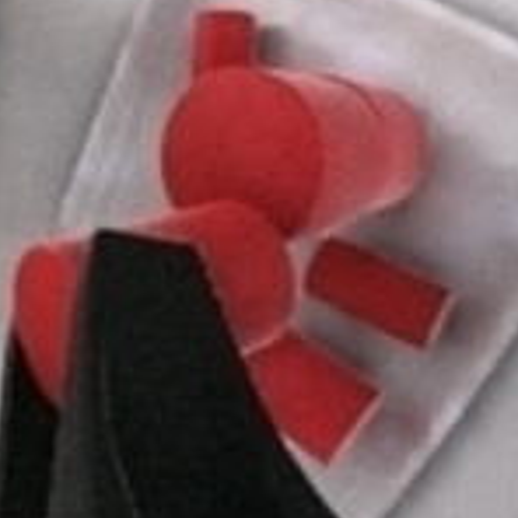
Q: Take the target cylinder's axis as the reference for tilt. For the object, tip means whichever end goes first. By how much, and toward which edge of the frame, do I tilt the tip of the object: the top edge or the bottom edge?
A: 3° toward the bottom edge
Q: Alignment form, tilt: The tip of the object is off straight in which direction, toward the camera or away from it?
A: The tip is off straight by 15° toward the camera.
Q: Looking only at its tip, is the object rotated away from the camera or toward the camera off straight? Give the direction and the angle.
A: Toward the camera, 15°
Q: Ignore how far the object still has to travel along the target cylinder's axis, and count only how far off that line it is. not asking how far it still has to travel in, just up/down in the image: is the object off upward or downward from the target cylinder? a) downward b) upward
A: a
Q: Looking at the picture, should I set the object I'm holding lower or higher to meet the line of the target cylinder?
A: higher
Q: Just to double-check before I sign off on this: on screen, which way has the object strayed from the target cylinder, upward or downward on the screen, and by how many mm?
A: Downward, 26.3 mm
